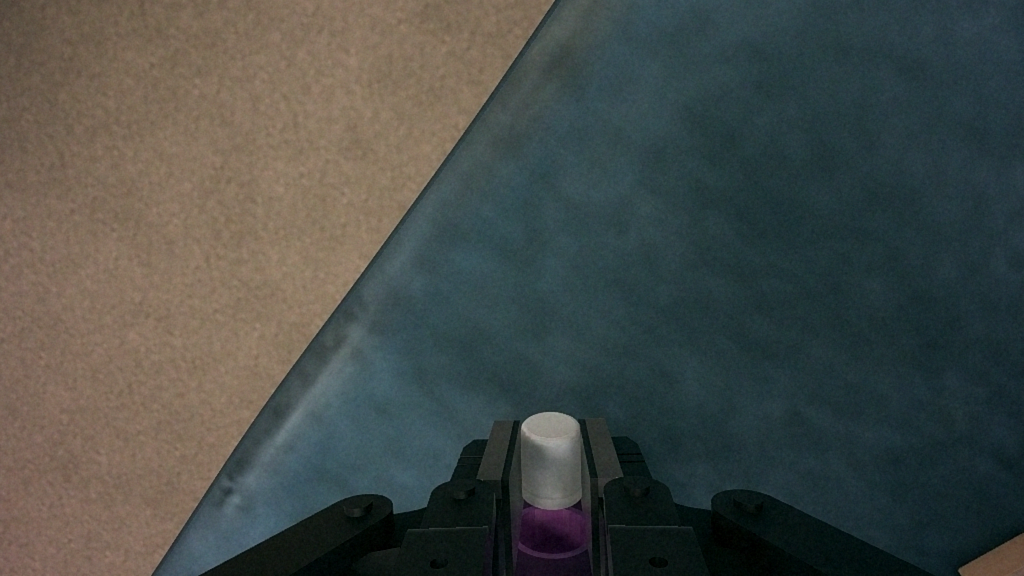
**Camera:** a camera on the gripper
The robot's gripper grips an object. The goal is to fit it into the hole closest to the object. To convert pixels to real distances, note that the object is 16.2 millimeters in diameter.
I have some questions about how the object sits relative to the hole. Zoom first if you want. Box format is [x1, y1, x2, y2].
[470, 326, 720, 576]
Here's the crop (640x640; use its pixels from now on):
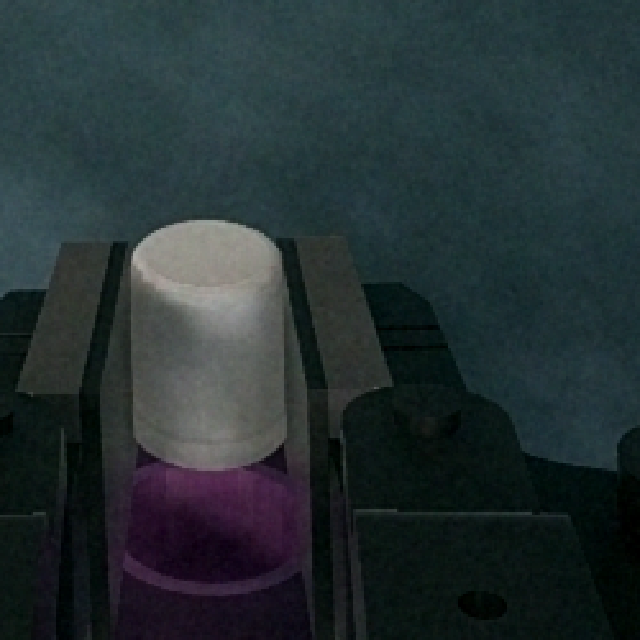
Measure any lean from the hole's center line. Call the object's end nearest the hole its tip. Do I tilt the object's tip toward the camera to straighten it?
Yes.
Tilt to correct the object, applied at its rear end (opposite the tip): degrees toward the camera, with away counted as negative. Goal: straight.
-5.5°
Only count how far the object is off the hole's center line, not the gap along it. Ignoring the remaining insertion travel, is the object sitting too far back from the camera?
No.
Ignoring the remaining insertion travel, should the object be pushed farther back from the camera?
Yes.
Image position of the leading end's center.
[209, 418]
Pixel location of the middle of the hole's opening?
[209, 520]
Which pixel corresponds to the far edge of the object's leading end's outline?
[209, 369]
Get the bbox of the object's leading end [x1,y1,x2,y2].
[128, 370, 290, 472]
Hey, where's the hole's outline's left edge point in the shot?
[112, 518]
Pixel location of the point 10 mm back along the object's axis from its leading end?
[208, 331]
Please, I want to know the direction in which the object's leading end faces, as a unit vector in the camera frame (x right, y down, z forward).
[0.03, 0.95, 0.30]
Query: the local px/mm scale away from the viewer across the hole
5.9
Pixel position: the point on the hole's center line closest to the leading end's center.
[208, 399]
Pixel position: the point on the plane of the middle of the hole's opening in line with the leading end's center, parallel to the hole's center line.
[210, 541]
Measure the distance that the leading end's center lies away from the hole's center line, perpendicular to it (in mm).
4
